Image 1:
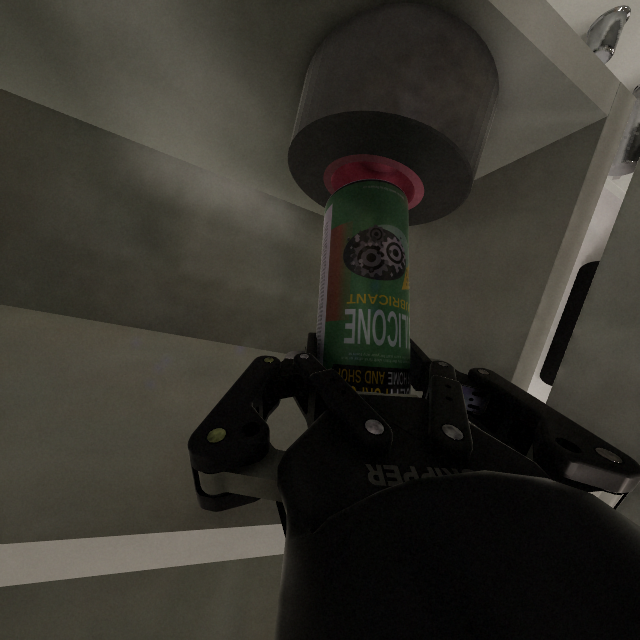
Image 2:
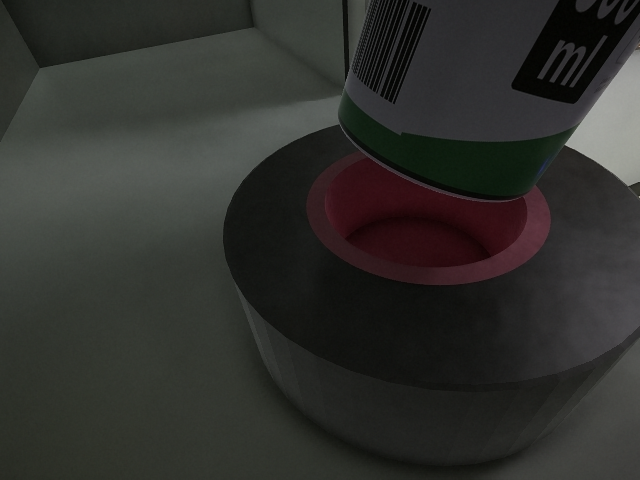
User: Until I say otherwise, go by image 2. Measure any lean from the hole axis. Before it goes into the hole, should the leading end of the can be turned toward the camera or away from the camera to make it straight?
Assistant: away
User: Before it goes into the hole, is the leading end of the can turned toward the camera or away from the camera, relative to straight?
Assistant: toward
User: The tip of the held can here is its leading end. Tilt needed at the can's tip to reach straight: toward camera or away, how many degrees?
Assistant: Away, 7.4°
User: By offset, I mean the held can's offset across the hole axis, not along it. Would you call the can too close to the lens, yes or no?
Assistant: No
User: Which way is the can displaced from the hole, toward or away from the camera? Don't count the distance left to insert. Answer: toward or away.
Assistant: away
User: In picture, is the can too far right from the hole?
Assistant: Yes
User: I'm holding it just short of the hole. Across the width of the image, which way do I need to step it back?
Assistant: To the left.
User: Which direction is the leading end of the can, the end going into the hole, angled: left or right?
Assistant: left
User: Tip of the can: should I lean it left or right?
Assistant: Right.
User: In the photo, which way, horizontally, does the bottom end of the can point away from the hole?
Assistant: Left
